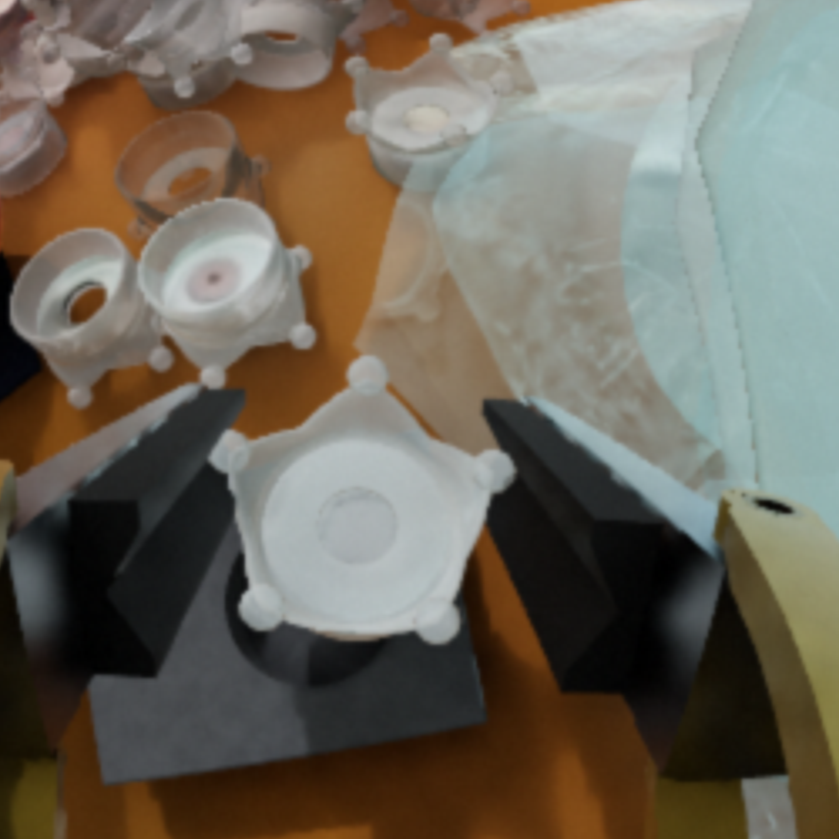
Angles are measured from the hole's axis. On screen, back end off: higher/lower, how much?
Higher, 4°
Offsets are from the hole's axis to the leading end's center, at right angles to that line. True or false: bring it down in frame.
True
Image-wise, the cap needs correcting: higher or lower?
Lower
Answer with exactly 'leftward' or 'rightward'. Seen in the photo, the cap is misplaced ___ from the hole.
rightward
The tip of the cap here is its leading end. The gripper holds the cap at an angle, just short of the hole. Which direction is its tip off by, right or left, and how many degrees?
Left, 10 degrees
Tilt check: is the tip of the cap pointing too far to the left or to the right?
left
